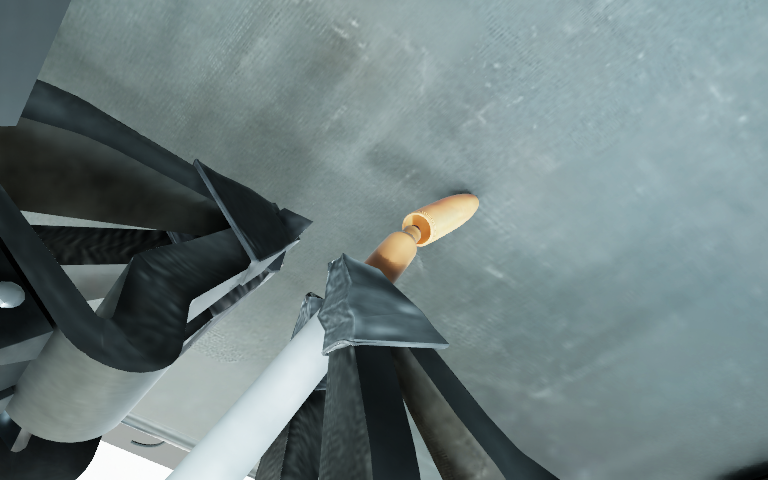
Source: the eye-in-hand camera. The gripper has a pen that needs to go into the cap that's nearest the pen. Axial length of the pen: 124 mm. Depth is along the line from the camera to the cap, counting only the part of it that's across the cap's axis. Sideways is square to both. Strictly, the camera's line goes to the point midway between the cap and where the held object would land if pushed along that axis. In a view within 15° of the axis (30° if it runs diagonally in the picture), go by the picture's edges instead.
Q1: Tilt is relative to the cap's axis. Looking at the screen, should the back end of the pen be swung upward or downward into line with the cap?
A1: upward
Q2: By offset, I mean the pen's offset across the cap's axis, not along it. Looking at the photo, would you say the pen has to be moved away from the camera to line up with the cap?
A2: Yes
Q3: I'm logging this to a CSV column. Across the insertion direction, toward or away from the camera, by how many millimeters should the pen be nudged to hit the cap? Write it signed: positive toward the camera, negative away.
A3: -5.5
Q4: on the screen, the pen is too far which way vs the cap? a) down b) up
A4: b
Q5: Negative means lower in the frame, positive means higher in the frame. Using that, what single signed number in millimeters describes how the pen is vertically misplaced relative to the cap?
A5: +0.7 mm
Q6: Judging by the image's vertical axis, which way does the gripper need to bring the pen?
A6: Down
